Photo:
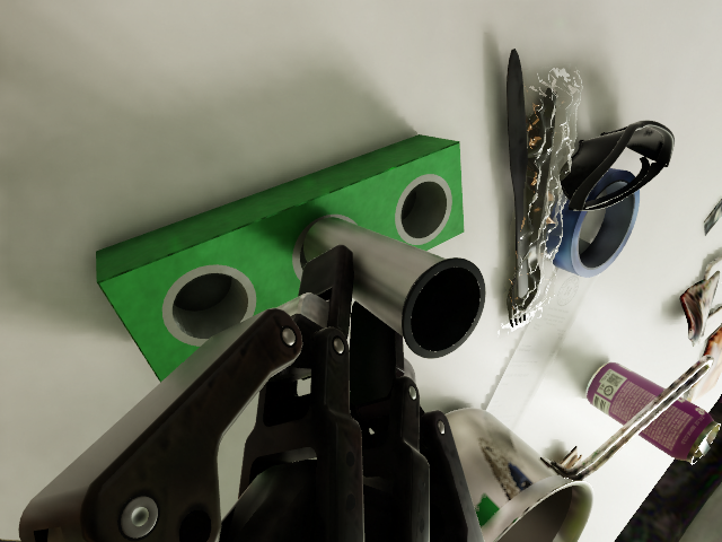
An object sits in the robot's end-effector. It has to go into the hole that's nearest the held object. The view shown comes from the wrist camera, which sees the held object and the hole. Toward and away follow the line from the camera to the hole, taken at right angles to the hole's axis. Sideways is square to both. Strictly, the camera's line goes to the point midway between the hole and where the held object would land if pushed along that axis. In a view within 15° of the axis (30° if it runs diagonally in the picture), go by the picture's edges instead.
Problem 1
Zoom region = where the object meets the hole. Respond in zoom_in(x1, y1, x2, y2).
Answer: zoom_in(240, 80, 530, 370)
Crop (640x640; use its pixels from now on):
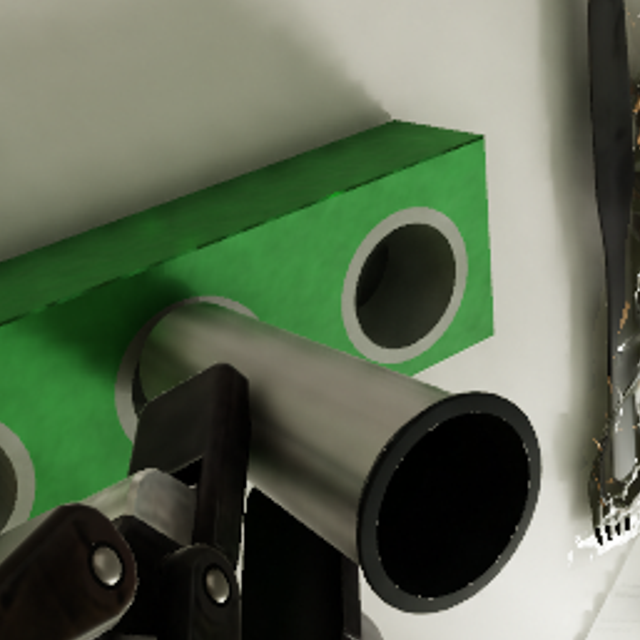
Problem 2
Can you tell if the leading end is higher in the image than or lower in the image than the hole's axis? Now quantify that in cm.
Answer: higher, 0.31 cm
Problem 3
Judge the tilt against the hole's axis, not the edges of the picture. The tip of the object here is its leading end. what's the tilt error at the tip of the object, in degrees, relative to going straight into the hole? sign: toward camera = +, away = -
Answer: -4°
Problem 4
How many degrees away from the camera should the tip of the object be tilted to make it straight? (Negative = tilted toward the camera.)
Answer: -4°
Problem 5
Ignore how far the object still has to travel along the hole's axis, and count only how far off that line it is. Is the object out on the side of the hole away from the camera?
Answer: No
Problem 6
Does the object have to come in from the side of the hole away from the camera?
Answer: No
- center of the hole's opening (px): (198, 382)
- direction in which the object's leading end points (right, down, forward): [-0.50, -0.30, 0.81]
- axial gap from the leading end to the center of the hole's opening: 0.50 cm
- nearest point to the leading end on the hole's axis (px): (208, 389)
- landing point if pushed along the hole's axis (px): (186, 356)
